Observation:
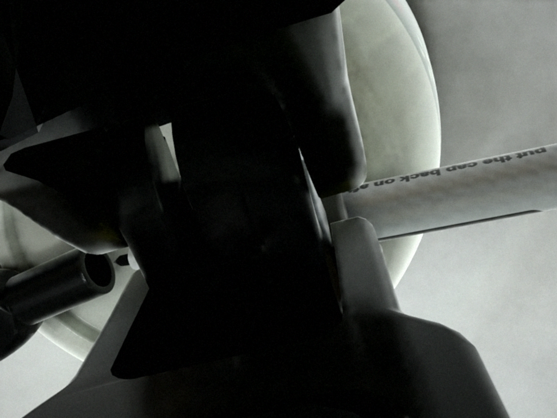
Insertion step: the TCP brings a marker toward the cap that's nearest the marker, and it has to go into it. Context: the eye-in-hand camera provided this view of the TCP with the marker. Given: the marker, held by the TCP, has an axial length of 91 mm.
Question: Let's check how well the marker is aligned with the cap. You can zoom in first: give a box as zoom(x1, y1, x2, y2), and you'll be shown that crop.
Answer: zoom(30, 200, 140, 310)
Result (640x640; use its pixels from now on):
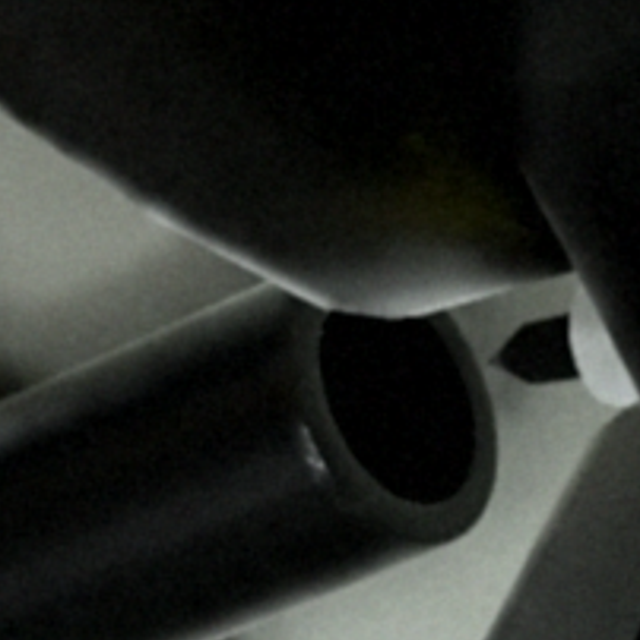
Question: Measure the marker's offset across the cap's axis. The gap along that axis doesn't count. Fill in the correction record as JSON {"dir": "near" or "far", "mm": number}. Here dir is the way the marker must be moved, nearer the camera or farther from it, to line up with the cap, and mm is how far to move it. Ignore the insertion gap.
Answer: {"dir": "far", "mm": 1.9}
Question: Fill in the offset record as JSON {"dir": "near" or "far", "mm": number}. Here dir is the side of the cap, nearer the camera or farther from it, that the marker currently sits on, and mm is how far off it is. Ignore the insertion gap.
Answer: {"dir": "near", "mm": 1.9}
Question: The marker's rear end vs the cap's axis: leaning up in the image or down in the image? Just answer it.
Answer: Down
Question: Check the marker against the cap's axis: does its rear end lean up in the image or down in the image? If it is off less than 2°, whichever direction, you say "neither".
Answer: Down
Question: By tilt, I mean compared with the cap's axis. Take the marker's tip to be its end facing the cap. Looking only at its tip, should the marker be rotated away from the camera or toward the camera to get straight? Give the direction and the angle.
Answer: Away from the camera, 4°
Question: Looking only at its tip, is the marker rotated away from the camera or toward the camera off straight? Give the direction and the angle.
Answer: Toward the camera, 4°
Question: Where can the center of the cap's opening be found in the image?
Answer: (399, 394)
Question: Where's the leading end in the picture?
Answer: (486, 363)
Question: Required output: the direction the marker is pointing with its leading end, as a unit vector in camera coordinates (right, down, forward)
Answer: [-0.95, 0.19, 0.24]
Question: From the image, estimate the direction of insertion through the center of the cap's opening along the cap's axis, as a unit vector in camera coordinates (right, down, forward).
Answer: [-0.88, 0.37, 0.31]
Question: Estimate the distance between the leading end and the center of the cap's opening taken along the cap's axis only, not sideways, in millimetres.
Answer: 4.6 mm
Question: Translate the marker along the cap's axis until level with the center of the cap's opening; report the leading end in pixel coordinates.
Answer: (369, 413)
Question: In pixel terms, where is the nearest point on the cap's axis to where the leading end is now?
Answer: (515, 344)
